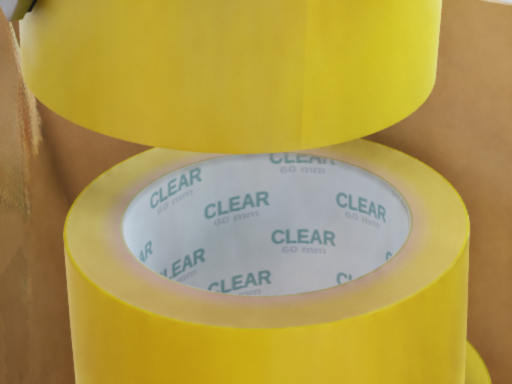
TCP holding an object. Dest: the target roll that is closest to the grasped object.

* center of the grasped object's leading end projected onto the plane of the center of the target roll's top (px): (233, 214)
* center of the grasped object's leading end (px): (228, 64)
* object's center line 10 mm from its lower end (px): (229, 31)
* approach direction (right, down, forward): [0.02, 0.88, 0.48]
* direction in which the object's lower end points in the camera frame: [-0.03, 0.89, 0.46]
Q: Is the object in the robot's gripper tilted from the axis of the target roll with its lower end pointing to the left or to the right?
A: left
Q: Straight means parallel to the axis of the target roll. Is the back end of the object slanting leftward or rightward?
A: It slants rightward.
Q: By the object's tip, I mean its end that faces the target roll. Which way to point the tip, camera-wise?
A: Away from the camera.
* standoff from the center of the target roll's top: 49 mm
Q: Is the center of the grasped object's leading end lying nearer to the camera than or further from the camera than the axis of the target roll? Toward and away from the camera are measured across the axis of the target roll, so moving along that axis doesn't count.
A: further
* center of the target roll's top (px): (266, 219)
